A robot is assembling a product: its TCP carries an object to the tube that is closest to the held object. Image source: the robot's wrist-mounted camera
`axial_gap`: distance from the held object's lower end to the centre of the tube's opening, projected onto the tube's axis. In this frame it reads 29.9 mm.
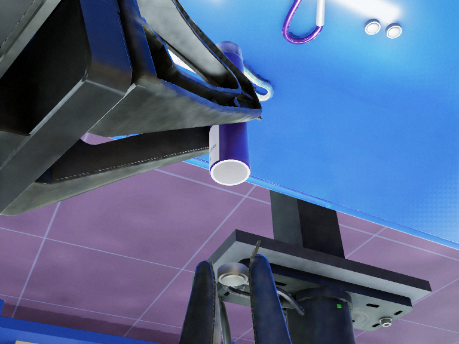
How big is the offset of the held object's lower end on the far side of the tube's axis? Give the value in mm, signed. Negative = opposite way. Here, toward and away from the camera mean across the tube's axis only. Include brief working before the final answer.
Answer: Leading end at x=233, y=269, tube at x=230, y=172
Gap along the axis ≈ 29.9 mm
Pushed straight in, it lands at x=231, y=186
Its miss has a component of 13.3 px away from the camera
Scale that way ≈ 2.01 px/mm
Offset = 13.3 / 2.01 = 6.6 mm
=> +6.6
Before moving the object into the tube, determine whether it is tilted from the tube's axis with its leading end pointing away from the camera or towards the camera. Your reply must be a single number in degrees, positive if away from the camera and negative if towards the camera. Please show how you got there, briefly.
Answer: Leading end at x=233, y=269
10 mm back along its center line: x=233, y=303
If it were straight, that would be at x=233, y=302
The difference has a component of 0.2 px away from the camera
At about 1.65 px/mm, that's 0.2 / 1.65 = 0.1 mm
Its tail end leans asin(0.1 / 10) = 1° that way, so its leading end points towards the camera
=> -1
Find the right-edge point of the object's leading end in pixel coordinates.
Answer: x=248, y=269
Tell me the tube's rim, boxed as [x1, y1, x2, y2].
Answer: [212, 161, 247, 183]
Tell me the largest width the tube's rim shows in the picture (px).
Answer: 35
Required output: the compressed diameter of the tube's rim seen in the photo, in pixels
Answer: 22
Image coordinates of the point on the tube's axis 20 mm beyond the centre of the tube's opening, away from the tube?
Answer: x=231, y=226
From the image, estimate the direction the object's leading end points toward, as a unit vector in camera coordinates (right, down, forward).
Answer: [-0.02, -0.77, 0.64]
